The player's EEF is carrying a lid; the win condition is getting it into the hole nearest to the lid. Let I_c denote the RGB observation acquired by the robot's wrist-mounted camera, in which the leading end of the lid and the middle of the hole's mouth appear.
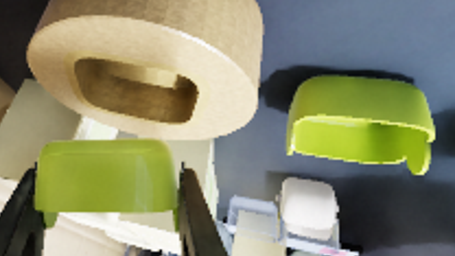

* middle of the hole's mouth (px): (134, 94)
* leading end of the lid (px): (109, 139)
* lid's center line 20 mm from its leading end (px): (110, 197)
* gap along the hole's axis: 21.8 mm
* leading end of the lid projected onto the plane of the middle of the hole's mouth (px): (124, 87)
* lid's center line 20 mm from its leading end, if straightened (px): (93, 195)
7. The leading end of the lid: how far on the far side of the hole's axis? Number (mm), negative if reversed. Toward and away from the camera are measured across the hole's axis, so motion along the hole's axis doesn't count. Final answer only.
-3.6
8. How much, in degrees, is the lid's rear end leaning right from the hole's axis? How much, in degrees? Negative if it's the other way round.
17
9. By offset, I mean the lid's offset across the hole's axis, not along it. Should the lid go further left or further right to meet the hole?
right
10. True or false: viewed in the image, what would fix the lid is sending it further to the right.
True
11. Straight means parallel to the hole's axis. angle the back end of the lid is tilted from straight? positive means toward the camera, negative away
-17°
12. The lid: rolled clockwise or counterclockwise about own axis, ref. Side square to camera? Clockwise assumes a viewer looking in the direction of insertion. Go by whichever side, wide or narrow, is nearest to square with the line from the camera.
counterclockwise
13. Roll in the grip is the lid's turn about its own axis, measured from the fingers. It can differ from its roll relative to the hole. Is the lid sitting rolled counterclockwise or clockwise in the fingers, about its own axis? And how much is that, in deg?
7° counterclockwise
